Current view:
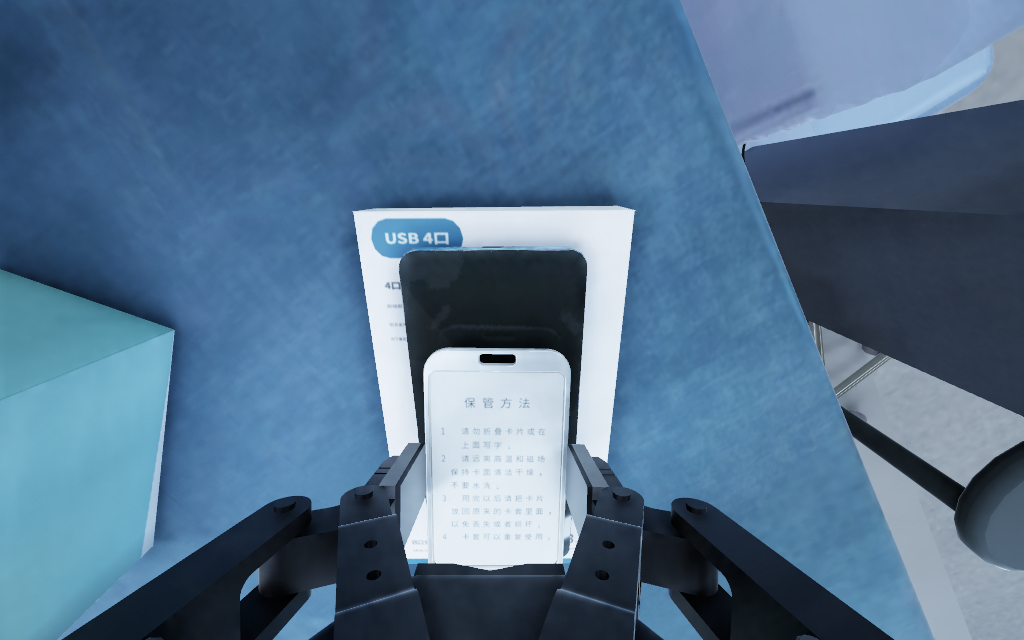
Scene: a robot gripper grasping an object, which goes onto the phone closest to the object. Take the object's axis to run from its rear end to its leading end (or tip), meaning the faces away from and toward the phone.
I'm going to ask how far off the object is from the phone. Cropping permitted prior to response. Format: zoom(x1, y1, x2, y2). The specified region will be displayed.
zoom(150, 70, 720, 640)
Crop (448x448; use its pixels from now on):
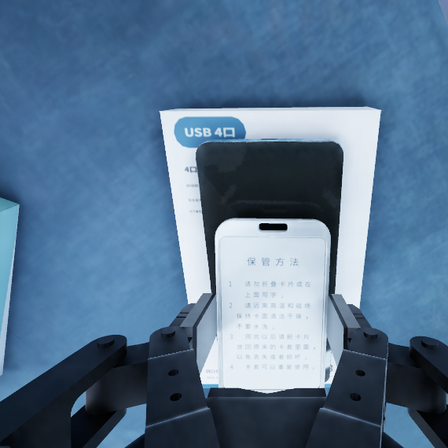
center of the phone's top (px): [272, 283]
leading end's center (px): [272, 308]
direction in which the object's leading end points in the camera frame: [-0.02, -0.16, 0.99]
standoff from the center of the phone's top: 19.1 mm
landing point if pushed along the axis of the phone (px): [273, 284]
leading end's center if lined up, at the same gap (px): [271, 307]
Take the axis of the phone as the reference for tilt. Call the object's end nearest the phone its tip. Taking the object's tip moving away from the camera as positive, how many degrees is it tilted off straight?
11°
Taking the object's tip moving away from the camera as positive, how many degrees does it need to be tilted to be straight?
-11°
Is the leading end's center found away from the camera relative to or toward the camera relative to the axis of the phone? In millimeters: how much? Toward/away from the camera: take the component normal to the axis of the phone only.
away, 0.6 mm
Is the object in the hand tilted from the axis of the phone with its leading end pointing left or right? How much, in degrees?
0 degrees
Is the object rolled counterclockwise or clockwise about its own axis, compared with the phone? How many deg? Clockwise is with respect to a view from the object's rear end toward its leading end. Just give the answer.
clockwise, 1 degree
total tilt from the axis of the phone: 11 degrees
